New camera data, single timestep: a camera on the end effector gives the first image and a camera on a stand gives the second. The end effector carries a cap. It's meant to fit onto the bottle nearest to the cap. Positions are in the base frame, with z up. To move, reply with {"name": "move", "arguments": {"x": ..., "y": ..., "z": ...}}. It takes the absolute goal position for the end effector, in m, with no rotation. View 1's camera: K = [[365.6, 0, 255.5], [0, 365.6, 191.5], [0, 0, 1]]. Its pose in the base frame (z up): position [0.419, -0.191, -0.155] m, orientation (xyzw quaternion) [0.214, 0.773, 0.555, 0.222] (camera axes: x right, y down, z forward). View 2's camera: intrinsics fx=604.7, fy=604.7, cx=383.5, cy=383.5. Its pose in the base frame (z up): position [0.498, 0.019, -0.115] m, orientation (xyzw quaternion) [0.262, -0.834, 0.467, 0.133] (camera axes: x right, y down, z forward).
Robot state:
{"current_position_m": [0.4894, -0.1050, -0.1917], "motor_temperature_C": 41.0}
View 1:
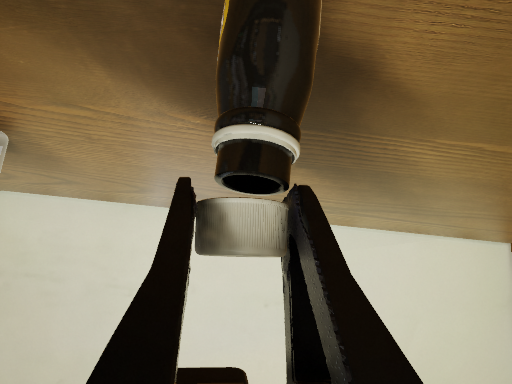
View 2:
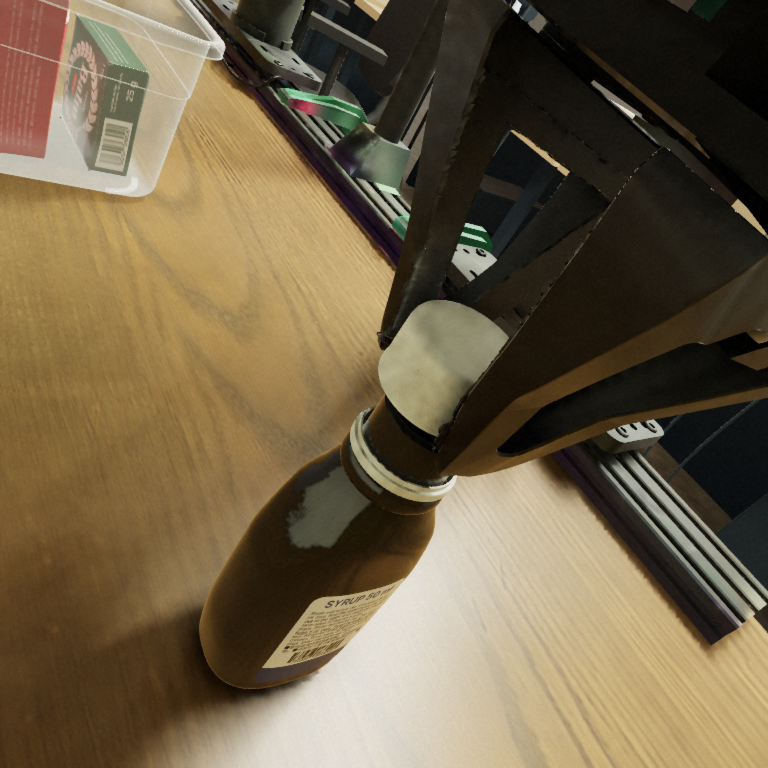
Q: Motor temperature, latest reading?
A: 41.0 C
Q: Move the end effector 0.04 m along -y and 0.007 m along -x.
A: {"name": "move", "arguments": {"x": 0.4824, "y": -0.1450, "z": -0.1917}}
